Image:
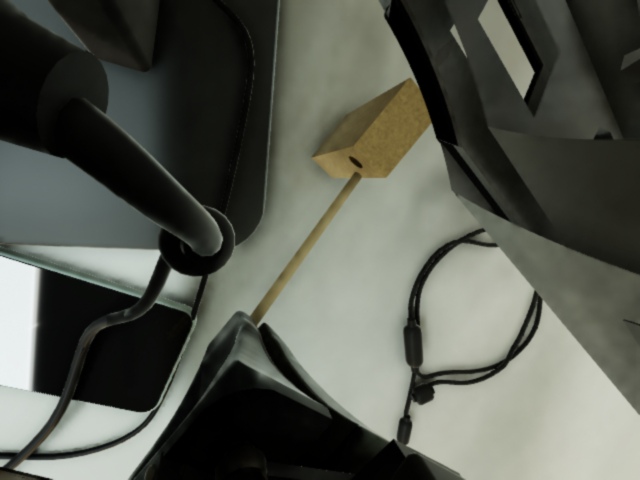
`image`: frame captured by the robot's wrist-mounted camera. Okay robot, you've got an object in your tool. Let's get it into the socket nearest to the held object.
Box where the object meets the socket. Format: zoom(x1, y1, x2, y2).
zoom(300, 150, 400, 250)
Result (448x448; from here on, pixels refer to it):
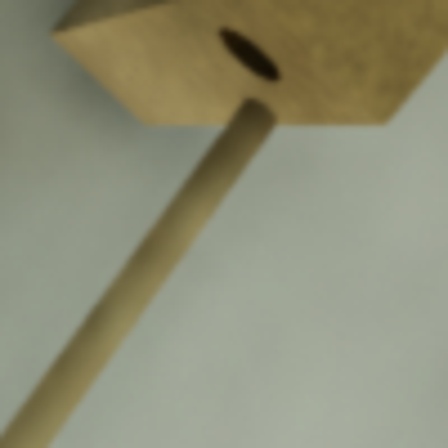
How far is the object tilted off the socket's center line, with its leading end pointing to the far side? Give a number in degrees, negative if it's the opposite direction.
10
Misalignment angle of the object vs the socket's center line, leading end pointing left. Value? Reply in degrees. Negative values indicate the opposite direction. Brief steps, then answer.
Leading end at [260, 112]
30 mm back along its center line: [97, 339]
If it were straight, that would be at [77, 333]
The difference has a component of 17.8 px right
At about 9.78 px/mm, that's 17.8 / 9.78 = 1.8 mm
Its rear end leans asin(1.8 / 30) = 3° that way, so its leading end points left
=> 3
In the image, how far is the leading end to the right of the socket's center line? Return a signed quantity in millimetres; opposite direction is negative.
4.6
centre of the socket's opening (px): [249, 55]
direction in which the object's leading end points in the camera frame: [0.57, -0.80, 0.19]
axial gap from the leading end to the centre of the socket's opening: 3.1 mm
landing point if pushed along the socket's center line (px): [279, 89]
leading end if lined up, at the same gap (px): [230, 79]
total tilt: 11 degrees
